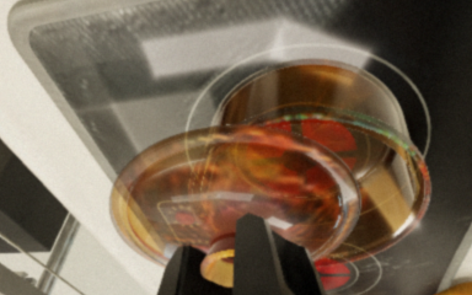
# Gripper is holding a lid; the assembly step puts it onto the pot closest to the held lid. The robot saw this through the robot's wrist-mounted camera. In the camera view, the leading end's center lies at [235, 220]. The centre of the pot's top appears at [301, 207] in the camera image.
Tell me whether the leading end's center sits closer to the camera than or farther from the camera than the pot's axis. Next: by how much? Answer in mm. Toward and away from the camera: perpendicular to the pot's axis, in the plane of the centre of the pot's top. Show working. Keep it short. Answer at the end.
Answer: Leading end at [235, 220], pot at [301, 207]
Gap along the axis ≈ 14.6 mm
Pushed straight on, it lands at [239, 188]
Its miss has a component of 15.5 px closer to the camera
Scale that way ≈ 1.71 px/mm
Offset = 15.5 / 1.71 = 9.1 mm
Answer: 9.1 mm closer

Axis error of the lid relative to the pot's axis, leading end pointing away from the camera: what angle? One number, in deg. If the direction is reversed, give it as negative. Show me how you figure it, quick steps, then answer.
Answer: Leading end at [235, 220]
10 mm back along its center line: [235, 244]
If it were straight, that would be at [231, 244]
The difference has a component of 0.2 px farther from the camera
At about 1.63 px/mm, that's 0.2 / 1.63 = 0.1 mm
Its back end leans asin(0.1 / 10) = 1° that way, so its leading end points closer to the camera
Answer: -1

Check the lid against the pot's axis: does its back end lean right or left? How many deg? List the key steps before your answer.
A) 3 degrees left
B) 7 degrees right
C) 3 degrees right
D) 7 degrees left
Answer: Leading end at [235, 220]
10 mm back along its center line: [235, 244]
If it were straight, that would be at [231, 244]
The difference has a component of 3.8 px right
At about 3.01 px/mm, that's 3.8 / 3.01 = 1.3 mm
Its back end leans asin(1.3 / 10) = 7° that way, so its leading end points left
Answer: B

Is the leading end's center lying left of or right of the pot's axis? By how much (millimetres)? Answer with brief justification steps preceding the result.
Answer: Leading end at [235, 220], pot at [301, 207]
Gap along the axis ≈ 14.6 mm
Pushed straight on, it lands at [239, 188]
Its miss has a component of 63.6 px left
Scale that way ≈ 2.67 px/mm
Offset = 63.6 / 2.67 = 23.8 mm
Answer: 23.8 mm left
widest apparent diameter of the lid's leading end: 250 px
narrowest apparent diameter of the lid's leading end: 152 px
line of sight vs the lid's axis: 54 degrees
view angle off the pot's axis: 51 degrees
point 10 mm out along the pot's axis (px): [301, 229]
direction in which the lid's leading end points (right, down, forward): [-0.01, -0.83, 0.56]
